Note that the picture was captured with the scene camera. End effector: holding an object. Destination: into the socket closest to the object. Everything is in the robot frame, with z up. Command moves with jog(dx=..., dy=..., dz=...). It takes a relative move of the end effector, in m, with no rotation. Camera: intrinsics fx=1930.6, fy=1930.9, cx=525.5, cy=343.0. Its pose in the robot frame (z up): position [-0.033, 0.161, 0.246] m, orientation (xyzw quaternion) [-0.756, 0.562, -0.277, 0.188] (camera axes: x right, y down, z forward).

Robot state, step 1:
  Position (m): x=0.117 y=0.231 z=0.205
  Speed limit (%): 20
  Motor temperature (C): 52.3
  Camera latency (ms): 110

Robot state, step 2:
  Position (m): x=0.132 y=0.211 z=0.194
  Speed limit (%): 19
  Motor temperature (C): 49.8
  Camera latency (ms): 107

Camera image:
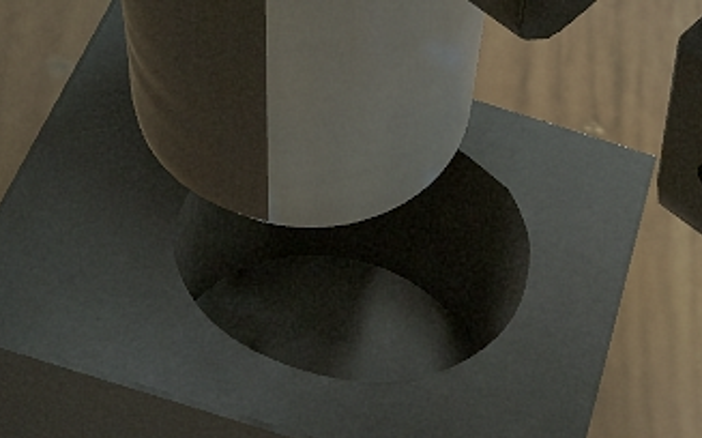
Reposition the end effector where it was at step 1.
jog(dx=-0.015, dy=0.020, dz=0.011)

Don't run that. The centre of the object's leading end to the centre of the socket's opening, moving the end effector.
jog(dx=-0.017, dy=-0.013, dz=-0.007)
